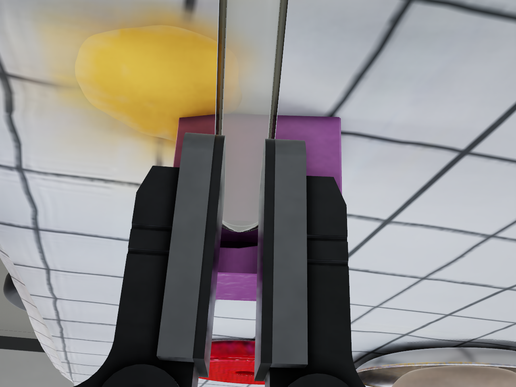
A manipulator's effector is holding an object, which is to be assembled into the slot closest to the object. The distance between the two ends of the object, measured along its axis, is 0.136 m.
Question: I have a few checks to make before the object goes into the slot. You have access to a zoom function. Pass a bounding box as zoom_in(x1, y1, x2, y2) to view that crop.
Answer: zoom_in(140, 70, 340, 270)
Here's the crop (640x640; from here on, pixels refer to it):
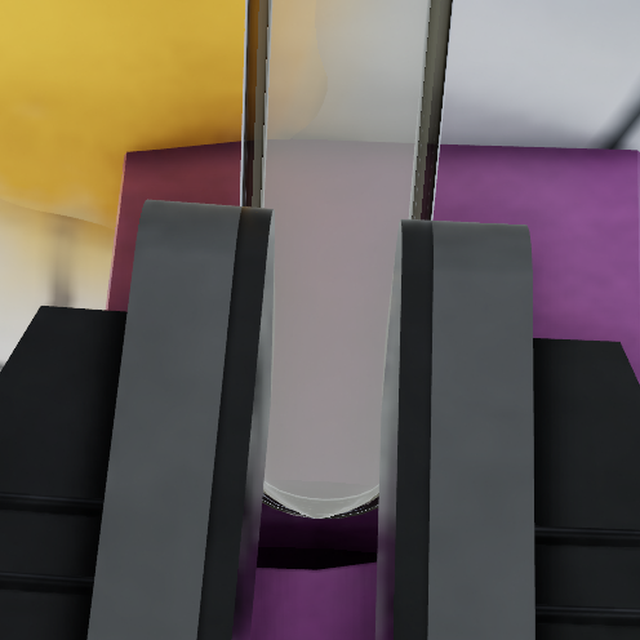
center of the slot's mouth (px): [288, 524]
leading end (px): [317, 515]
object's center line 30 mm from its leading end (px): [337, 200]
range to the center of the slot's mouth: 13.1 cm
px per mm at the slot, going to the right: 14.9
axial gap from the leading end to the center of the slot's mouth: 2.5 mm
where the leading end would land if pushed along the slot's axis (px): [318, 529]
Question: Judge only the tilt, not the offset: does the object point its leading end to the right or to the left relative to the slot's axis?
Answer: left
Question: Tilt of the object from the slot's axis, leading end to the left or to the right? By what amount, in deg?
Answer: left, 6°
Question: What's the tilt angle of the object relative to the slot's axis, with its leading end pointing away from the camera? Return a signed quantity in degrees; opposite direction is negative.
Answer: -11
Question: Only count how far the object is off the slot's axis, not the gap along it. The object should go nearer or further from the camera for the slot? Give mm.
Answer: Further, 0.7 mm.
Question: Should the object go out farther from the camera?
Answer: Yes
